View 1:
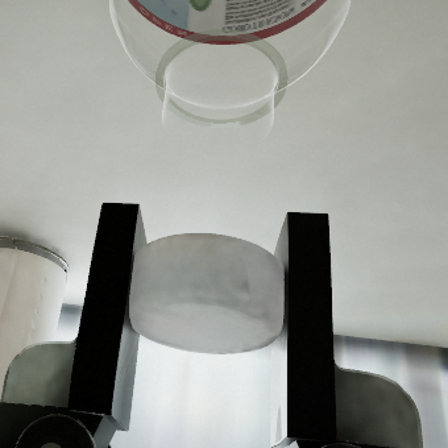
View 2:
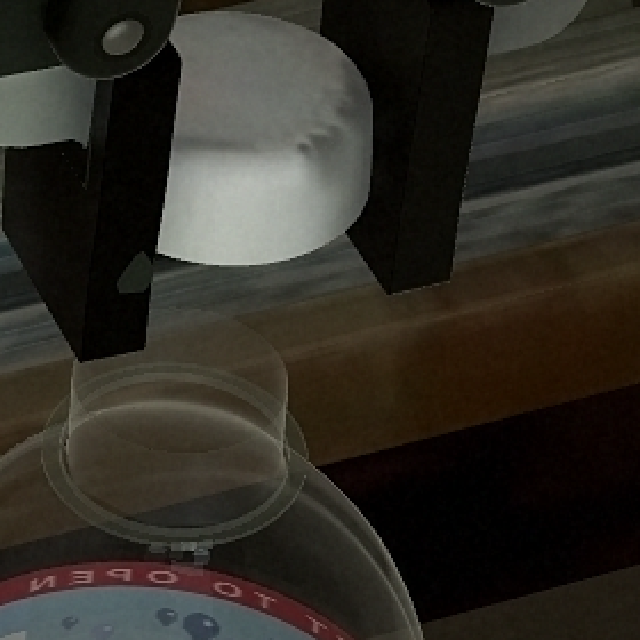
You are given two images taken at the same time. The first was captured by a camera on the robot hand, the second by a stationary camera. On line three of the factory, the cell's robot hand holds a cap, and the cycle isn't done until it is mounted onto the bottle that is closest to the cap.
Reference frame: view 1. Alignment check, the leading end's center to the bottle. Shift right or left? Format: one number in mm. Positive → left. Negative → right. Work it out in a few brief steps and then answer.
Leading end at [206, 271], bottle at [216, 122]
Gap along the axis ≈ 31.0 mm
Pushed straight on, it lands at [217, 139]
Its miss has a component of 3.0 px right
Scale that way ≈ 4.86 px/mm
Offset = 3.0 / 4.86 = 0.6 mm
So: 0.6

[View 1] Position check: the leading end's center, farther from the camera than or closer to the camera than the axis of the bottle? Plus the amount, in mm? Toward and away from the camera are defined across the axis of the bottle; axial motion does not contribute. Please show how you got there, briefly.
View 1: leading end at [206, 271], bottle at [216, 122]
View 2: leading end at [225, 181], bottle at [179, 378]
Let g be the gap along the axis, d the offset away from view 1's camera, and s the offset to the right in view 1
s ≈ 0.6 mm
In view 1 it looks 27.3 mm out along the axis: 0.76 g + 0.65 d = 27.3
In view 2 it looks 19.8 mm out along the axis: 0.74 g - 0.61 d + 0.28 s = 19.8
Solving: g = 31.1 mm, d = 5.6 mm
So: Farther, 5.6 mm

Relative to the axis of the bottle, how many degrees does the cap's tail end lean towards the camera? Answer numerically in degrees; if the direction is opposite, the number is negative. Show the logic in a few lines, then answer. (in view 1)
If it were straight, the cap would be seen about 66° from end-on
It's seen about 62° from end-on
Its tail end leans 66 - 62 = 4° closer to the camera, so its leading end points farther from the camera
So: 4
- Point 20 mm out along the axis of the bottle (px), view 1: [208, 205]
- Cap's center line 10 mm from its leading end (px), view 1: [202, 321]
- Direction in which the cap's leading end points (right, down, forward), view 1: [0.15, -0.86, 0.50]
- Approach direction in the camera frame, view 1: [0.15, -0.88, 0.44]
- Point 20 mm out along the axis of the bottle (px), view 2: [191, 231]
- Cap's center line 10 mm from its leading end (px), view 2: [230, 98]
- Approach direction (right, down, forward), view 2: [-0.05, 0.75, 0.66]
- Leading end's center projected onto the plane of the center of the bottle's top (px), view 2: [206, 412]
